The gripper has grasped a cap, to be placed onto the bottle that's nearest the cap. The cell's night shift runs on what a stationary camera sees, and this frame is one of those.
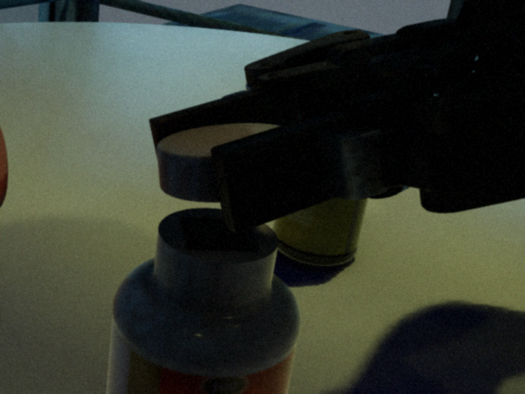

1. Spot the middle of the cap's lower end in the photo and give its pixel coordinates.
(231, 180)
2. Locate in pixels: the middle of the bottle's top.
(218, 233)
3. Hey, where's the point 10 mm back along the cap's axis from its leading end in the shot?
(229, 146)
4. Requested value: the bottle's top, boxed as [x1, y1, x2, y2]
[158, 208, 278, 262]
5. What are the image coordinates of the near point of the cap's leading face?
(227, 203)
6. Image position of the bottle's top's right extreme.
(278, 241)
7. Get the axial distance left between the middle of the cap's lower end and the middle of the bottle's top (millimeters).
16.5
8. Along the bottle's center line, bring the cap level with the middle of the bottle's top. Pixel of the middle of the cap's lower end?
(224, 233)
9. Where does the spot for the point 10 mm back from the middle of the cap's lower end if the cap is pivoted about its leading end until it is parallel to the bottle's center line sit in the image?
(236, 147)
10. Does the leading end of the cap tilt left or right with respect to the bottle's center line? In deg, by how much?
12° right
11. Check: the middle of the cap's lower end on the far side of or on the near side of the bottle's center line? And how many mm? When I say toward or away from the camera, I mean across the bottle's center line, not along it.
0.5 mm to the far side
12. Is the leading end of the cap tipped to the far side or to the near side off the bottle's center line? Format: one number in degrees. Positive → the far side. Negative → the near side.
-5
